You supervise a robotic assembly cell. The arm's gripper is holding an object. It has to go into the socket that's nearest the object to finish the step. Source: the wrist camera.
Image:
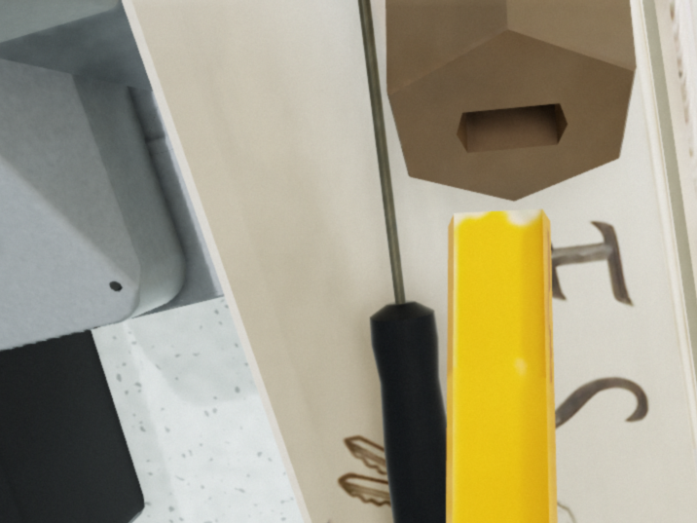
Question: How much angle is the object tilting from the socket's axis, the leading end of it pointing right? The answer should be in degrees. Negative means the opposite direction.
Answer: 2

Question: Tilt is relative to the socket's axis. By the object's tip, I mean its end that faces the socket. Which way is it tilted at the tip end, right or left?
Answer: right

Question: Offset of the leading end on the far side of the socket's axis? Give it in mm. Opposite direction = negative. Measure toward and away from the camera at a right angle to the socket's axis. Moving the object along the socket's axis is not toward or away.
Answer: -10.7

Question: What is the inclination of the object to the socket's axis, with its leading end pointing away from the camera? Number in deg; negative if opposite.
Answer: -1

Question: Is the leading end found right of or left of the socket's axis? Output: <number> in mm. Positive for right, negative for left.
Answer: -3.1

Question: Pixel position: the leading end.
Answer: (498, 223)

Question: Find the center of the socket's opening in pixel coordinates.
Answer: (511, 129)

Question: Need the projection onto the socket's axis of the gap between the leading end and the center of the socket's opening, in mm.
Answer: 25.6

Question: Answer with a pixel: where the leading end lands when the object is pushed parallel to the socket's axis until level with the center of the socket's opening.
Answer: (492, 91)

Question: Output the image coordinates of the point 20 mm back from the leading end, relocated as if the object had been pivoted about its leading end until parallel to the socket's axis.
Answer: (504, 336)
